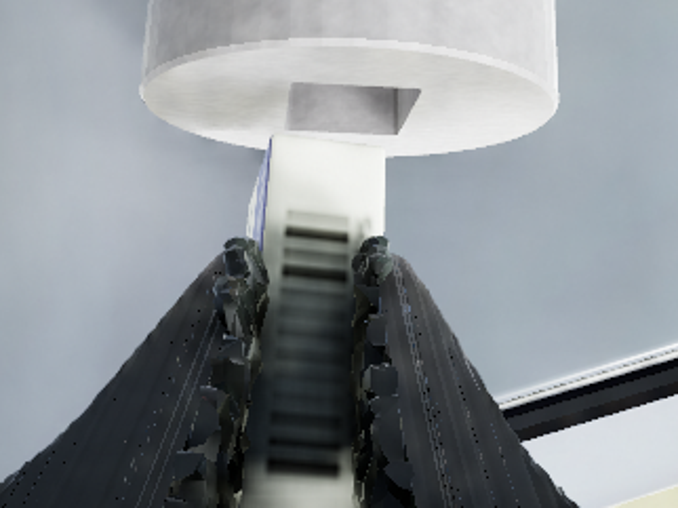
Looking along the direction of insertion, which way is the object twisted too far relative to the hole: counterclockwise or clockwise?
clockwise
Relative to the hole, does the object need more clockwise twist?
No.
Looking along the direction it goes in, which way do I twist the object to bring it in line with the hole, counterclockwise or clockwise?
Twist it 5.7° counterclockwise.
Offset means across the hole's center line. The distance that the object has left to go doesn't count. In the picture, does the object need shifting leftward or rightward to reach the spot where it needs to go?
It needs shifting rightward.
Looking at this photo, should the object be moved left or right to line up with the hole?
It should be moved right.
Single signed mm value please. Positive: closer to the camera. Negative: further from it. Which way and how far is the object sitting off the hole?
6.6
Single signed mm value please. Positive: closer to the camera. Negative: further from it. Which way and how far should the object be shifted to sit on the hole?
-6.6
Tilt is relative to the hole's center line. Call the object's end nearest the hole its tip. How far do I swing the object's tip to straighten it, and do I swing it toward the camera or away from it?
12.6°, toward the camera
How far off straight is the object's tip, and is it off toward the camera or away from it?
12.6°, away from the camera
